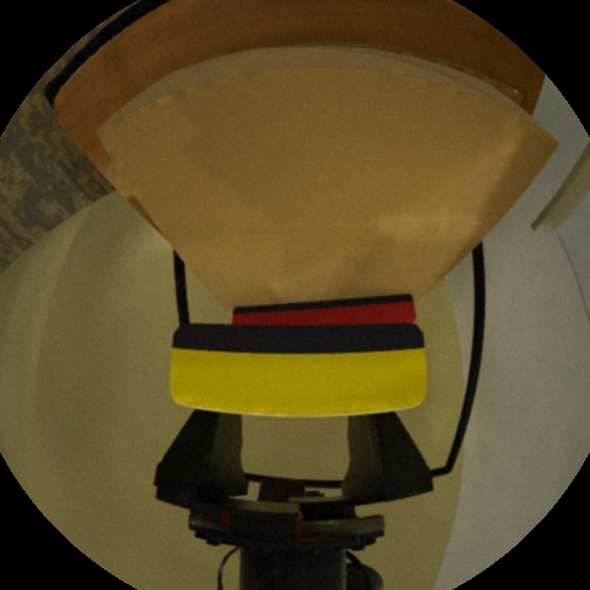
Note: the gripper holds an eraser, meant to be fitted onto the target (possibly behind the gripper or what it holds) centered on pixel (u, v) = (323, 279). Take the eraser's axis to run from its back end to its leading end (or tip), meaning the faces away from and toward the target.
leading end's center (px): (298, 348)
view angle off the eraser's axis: 85 degrees
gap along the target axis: 42.3 mm
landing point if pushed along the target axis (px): (298, 278)
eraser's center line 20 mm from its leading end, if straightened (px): (298, 384)

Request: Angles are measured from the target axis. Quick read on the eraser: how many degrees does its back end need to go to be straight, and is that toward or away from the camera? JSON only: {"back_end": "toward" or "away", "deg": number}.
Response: {"back_end": "toward", "deg": 4}

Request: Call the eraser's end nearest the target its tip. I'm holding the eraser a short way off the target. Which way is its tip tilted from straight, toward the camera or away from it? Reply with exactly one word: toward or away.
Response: toward

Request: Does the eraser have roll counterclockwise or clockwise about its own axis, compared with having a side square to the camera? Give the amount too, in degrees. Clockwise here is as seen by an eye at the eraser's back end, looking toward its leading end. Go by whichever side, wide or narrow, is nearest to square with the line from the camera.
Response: 0 degrees

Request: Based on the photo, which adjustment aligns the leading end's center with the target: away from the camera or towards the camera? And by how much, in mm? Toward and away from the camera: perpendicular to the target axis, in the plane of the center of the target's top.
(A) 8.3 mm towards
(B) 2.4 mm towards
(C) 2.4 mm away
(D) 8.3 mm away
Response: C
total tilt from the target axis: 4 degrees
